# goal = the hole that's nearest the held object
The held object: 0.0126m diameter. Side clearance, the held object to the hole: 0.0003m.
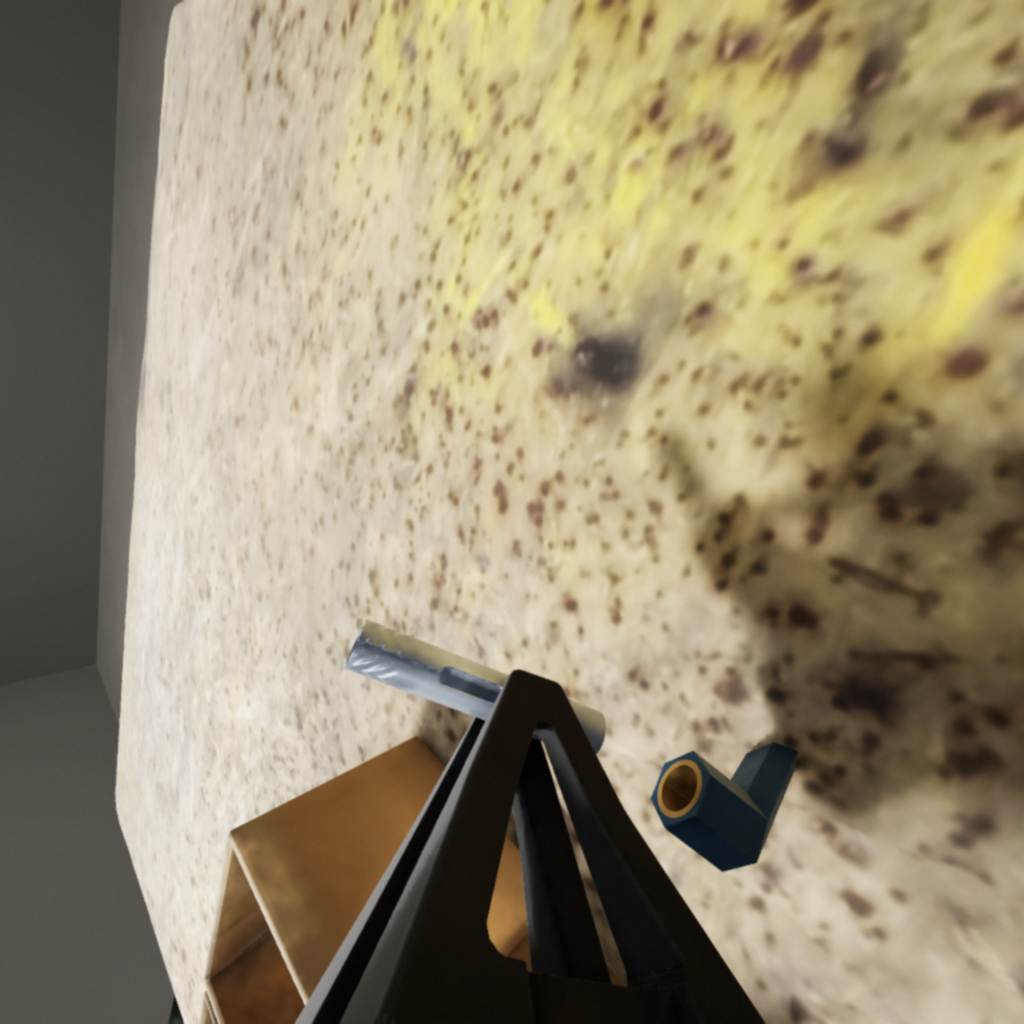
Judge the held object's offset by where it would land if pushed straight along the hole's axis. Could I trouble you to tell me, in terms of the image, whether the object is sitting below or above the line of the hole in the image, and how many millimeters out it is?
Below, 2.8 mm
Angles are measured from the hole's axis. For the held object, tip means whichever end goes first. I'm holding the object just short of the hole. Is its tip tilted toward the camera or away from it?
Away from the camera.
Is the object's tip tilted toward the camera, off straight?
No.
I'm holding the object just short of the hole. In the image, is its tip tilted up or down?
Up
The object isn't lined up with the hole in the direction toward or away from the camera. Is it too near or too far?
Too far
